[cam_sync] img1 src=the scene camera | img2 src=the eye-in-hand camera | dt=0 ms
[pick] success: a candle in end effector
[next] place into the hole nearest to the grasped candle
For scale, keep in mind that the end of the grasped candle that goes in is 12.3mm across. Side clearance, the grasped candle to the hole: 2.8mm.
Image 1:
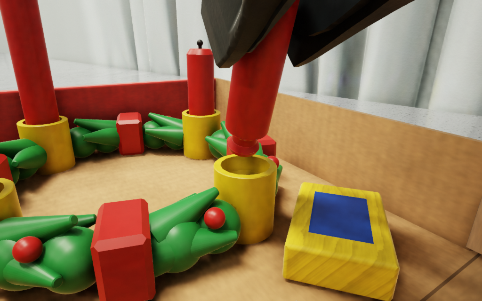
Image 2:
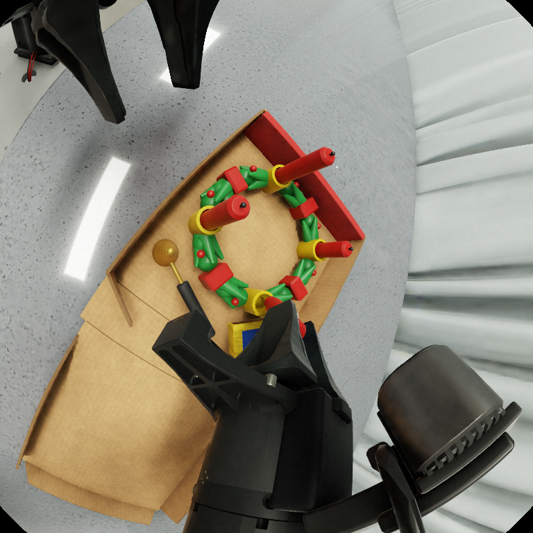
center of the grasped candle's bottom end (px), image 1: [242, 148]
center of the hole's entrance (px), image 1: [245, 164]
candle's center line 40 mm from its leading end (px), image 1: [261, 46]
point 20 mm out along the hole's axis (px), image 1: [246, 112]
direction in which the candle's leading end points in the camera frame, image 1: [-0.14, 0.77, 0.62]
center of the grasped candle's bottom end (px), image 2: [270, 302]
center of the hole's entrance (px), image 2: [264, 304]
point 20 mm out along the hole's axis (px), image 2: [276, 307]
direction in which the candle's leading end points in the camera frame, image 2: [-0.28, -0.23, 0.93]
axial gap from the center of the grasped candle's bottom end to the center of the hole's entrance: 5 mm
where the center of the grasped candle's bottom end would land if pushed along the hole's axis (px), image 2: [267, 301]
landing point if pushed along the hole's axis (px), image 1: [242, 160]
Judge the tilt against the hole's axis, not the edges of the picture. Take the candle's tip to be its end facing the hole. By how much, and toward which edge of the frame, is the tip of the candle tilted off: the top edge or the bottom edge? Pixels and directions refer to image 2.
16° toward the top edge
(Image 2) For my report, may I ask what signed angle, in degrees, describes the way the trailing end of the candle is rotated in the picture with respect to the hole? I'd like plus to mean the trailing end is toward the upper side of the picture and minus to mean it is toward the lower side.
-16°
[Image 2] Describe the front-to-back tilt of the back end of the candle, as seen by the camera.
Leaning toward the camera
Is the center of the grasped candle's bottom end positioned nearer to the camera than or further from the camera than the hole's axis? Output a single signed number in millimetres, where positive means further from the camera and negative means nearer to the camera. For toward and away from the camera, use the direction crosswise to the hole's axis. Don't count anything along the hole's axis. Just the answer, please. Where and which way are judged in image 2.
3
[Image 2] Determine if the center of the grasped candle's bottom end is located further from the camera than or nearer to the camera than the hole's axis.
further
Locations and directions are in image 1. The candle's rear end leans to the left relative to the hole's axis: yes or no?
no
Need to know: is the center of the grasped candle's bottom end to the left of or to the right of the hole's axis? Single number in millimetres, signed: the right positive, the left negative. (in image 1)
-1
